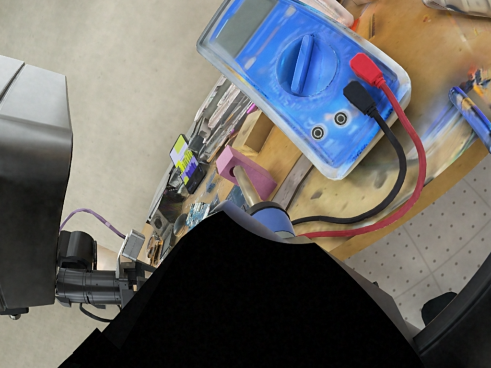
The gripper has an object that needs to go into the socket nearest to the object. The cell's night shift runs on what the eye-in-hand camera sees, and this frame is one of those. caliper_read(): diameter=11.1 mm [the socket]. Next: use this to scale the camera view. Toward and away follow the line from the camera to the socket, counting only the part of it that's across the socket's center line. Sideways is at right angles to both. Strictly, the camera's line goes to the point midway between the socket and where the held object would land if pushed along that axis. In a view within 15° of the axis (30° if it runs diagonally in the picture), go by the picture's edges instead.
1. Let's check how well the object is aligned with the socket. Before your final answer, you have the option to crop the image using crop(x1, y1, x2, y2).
crop(180, 110, 280, 210)
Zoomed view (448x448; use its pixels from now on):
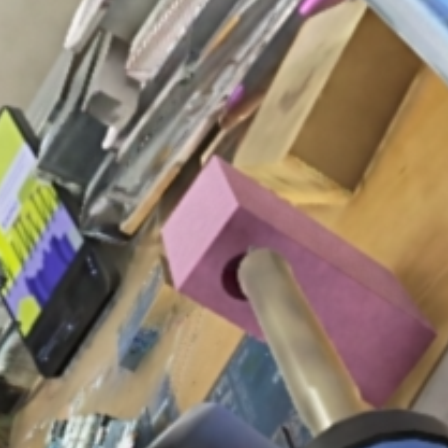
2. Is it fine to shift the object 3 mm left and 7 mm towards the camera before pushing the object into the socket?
Not yet. That move goes the wrong way. Swing the object's rear end 2° away from the camera, pivoting on its leading end. Shift the object 3 mm left and 7 mm away from the camera. Then guide it straight in.
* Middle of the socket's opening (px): (246, 276)
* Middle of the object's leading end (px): (250, 246)
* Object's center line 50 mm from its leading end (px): (297, 340)
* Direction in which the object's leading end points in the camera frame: [-0.19, -0.38, 0.90]
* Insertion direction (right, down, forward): [-0.20, -0.42, 0.88]
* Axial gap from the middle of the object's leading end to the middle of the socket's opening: 3 mm
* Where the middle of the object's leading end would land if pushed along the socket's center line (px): (248, 242)
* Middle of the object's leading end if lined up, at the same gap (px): (248, 281)
